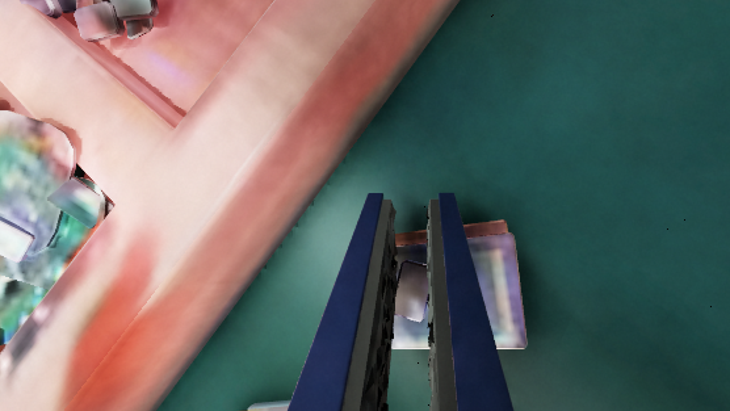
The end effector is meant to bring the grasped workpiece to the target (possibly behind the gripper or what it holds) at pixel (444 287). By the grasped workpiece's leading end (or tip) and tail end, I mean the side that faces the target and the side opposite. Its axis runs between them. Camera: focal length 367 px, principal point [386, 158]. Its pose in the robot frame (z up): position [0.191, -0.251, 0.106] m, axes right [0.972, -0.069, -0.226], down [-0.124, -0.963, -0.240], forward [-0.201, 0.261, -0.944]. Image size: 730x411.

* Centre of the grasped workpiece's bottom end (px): [412, 288]
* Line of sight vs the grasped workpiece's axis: 10°
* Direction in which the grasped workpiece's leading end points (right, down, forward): [0.10, 0.17, 0.98]
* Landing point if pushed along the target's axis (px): [415, 287]
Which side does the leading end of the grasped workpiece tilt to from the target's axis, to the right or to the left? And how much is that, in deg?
Can't tell exactly from this view: probably between 23° left and 6° right. I'd look again from closer, or from another side.
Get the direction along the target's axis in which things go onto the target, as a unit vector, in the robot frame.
[0.00, 0.00, -1.00]
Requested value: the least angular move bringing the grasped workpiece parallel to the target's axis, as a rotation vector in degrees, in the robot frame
[-5, -7, 0]
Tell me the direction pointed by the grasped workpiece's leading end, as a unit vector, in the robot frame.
[-0.12, 0.09, -0.99]
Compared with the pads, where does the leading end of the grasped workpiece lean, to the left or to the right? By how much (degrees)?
Unclear from this view: somewhere between 25° left and 4° right. I'd look again from closer, or from another side.
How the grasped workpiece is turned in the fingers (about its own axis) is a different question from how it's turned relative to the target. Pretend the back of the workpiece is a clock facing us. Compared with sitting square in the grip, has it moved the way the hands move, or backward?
It has moved the way the hands move, 14°.
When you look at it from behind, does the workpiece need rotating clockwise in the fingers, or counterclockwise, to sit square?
counterclockwise
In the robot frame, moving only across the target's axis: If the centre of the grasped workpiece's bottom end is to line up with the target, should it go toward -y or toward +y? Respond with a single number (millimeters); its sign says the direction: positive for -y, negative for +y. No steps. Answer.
0.2
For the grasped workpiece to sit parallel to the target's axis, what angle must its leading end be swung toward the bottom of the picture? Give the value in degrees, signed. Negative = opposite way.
5
